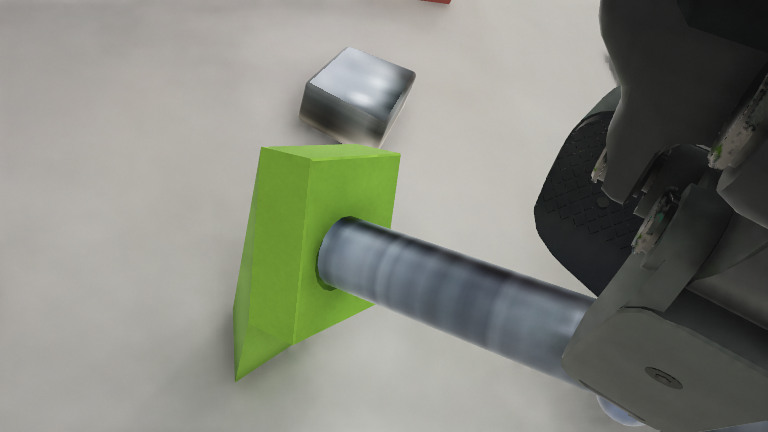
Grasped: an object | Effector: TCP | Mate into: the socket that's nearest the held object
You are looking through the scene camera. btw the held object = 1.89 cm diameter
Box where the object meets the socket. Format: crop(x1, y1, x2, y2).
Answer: crop(260, 80, 570, 390)
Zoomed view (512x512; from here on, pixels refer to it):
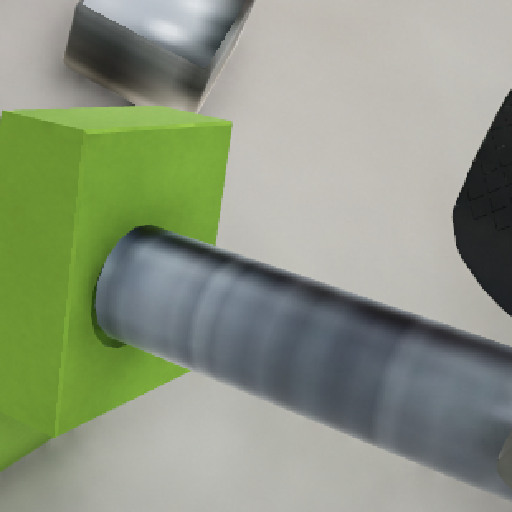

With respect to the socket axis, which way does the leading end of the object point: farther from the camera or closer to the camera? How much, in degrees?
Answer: 0°

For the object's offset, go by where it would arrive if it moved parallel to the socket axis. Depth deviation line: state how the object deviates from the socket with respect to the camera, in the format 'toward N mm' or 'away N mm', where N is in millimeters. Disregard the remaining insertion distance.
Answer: toward 3.0 mm

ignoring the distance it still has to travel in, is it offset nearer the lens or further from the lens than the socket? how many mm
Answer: nearer the lens, 3.0 mm

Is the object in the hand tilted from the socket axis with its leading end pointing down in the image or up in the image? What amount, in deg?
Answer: 1° up
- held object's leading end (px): [125, 278]
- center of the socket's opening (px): [130, 290]
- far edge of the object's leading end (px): [153, 288]
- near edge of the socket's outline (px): [96, 278]
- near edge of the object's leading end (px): [94, 267]
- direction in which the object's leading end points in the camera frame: [-0.82, -0.26, 0.51]
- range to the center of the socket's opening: 14.0 cm
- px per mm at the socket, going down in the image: 6.1

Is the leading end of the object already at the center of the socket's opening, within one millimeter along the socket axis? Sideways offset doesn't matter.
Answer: yes
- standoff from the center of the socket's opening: 0.2 mm
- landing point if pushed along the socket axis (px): [124, 277]
